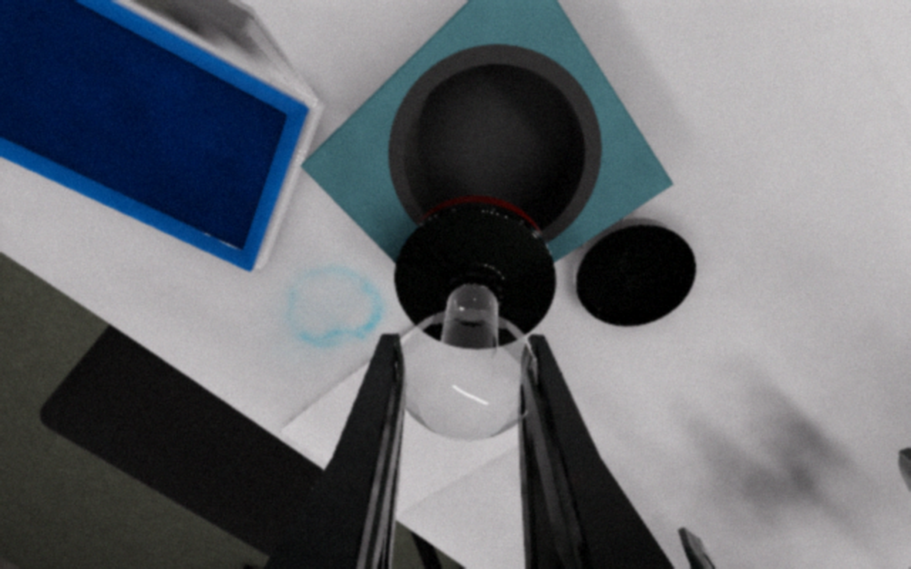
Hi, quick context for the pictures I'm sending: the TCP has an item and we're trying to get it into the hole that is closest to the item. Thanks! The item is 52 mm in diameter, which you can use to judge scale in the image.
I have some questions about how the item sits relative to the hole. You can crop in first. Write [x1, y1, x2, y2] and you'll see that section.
[200, 0, 710, 510]
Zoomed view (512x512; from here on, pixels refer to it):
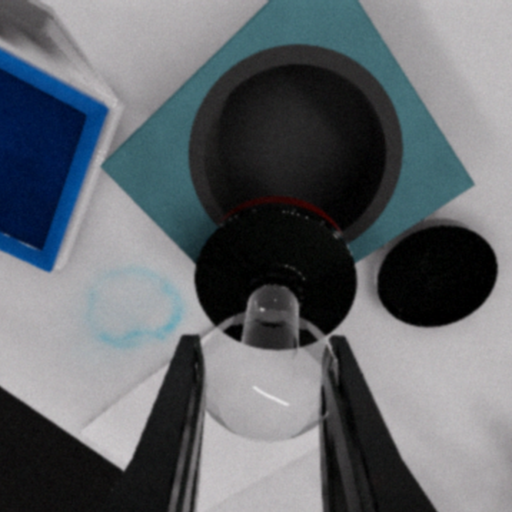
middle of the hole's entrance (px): x=293, y=163
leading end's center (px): x=276, y=263
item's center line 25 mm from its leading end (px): x=273, y=301
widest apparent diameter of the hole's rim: 184 px
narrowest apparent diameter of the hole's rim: 179 px
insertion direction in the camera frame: [0.07, -0.49, 0.87]
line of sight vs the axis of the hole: 15°

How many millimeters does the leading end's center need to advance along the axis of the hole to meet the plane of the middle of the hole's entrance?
Hard to tell from nearly end-on: roughly 0 to 6 mm. A side view would settle it.
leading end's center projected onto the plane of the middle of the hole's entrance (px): x=276, y=258

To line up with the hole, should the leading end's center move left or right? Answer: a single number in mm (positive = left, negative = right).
-4.6

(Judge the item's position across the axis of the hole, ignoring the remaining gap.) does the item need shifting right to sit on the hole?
yes

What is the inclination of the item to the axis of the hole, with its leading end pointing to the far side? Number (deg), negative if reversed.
-1

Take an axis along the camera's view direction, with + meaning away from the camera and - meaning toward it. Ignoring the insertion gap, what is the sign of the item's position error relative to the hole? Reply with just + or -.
+

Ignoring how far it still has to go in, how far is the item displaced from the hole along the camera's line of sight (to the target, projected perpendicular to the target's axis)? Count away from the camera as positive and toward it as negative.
+34.1 mm

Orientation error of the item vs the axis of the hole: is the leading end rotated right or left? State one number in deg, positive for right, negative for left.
1

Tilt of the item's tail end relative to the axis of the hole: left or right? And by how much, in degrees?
1° left
